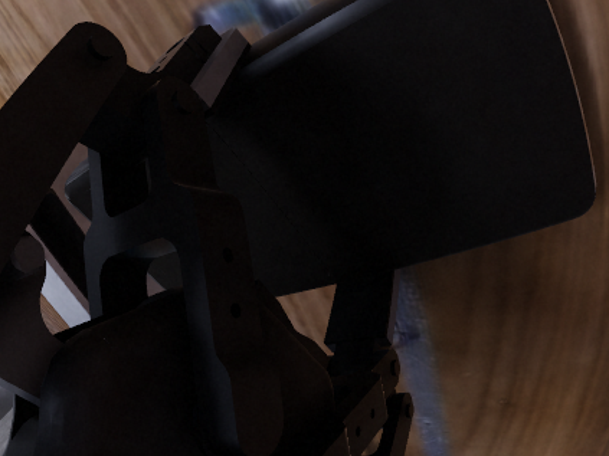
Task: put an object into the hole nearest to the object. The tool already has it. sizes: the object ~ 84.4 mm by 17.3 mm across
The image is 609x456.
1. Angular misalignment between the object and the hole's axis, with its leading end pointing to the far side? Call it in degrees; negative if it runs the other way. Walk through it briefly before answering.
Leading end at (134, 245)
50 mm back along its center line: (220, 211)
If it were straight, that would be at (228, 235)
The difference has a component of 3.8 px to the near side
At about 1.68 px/mm, that's 3.8 / 1.68 = 2.3 mm
Its tail end leans asin(2.3 / 50) = 3° that way, so its leading end points to the far side
Answer: +3

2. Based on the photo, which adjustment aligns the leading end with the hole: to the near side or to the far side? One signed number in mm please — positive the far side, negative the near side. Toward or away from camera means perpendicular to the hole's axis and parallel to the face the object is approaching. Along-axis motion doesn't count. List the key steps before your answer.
Leading end at (134, 245), hole at (89, 272)
Gap along the axis ≈ 33.4 mm
Pushed straight in, it lands at (88, 251)
Its miss has a component of 1.0 px to the far side
Scale that way ≈ 1.66 px/mm
Offset = 1.0 / 1.66 = 0.6 mm
Answer: -0.6

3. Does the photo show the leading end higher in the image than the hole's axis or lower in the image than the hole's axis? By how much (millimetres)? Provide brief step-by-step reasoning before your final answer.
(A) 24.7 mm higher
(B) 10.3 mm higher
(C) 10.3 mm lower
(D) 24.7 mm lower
Leading end at (134, 245), hole at (89, 272)
Gap along the axis ≈ 33.4 mm
Pushed straight in, it lands at (88, 251)
Its miss has a component of 21.2 px toward the top of the picture
Scale that way ≈ 2.06 px/mm
Offset = 21.2 / 2.06 = 10.3 mm
Answer: B

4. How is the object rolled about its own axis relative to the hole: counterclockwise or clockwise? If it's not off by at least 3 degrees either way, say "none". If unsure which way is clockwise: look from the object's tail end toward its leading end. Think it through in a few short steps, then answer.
Across its leading end, its midline runs from (70, 185) to (190, 298)
Matched to the hole, that would run from (77, 177) to (186, 307)
So it's rolled about 8° counterclockwise
Answer: Counterclockwise

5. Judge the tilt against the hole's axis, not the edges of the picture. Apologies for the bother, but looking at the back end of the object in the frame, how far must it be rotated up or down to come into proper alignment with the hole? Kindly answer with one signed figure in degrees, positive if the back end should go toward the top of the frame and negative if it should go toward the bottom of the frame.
-10°
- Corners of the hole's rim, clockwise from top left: (23, 214), (51, 189), (145, 319), (125, 346)
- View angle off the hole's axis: 36 degrees
